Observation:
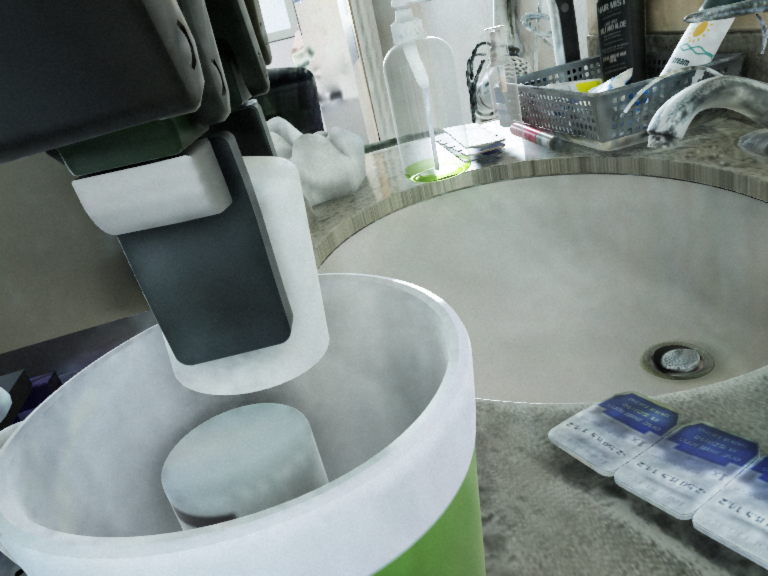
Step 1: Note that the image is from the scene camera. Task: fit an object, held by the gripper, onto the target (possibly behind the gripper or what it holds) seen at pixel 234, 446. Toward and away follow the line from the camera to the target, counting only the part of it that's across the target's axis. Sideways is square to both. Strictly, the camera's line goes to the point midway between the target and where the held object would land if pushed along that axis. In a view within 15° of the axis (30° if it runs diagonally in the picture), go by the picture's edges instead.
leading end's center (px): [252, 351]
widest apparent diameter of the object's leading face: 159 px
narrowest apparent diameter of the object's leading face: 73 px
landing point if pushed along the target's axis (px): [277, 421]
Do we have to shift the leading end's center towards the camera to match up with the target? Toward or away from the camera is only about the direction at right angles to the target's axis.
yes
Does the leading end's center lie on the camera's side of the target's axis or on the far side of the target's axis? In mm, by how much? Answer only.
far side, 2.6 mm
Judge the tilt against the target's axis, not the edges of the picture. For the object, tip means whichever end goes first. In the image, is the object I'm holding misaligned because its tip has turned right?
No
